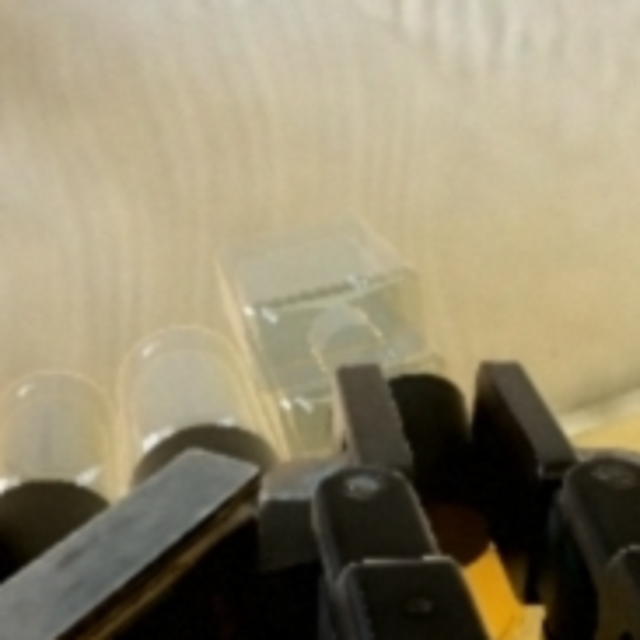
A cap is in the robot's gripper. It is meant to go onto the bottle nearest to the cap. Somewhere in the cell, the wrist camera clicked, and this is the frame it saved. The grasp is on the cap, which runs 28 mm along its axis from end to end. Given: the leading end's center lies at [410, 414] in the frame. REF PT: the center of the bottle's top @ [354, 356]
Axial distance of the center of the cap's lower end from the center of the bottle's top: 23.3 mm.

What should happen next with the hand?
Swing the cap's rear end 6° right and 22° up in the image, pivoting on its leading end. Shift the cap 4.2 mm left and 1.9 mm up in the image. Then push it straight on.
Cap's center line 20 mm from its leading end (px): [426, 505]
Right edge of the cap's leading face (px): [465, 414]
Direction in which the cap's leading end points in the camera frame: [0.00, -0.58, 0.81]
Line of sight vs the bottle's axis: 25°
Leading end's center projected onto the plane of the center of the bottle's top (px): [375, 364]
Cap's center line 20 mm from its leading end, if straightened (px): [447, 466]
